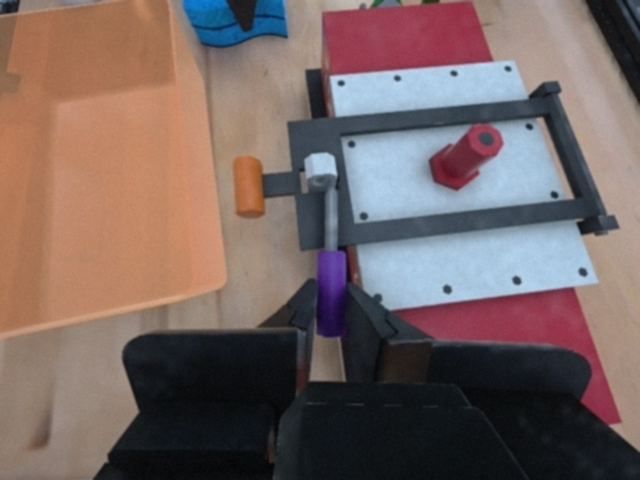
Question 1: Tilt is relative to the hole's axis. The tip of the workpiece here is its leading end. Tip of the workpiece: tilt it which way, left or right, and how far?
8° to the left

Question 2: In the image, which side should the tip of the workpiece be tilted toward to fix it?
Left

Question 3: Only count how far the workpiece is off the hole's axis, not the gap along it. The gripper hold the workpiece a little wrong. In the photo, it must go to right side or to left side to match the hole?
Left side

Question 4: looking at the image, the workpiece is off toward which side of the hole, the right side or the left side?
the right side

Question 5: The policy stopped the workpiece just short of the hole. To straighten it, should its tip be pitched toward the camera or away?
Its tip should be pitched away from the camera.
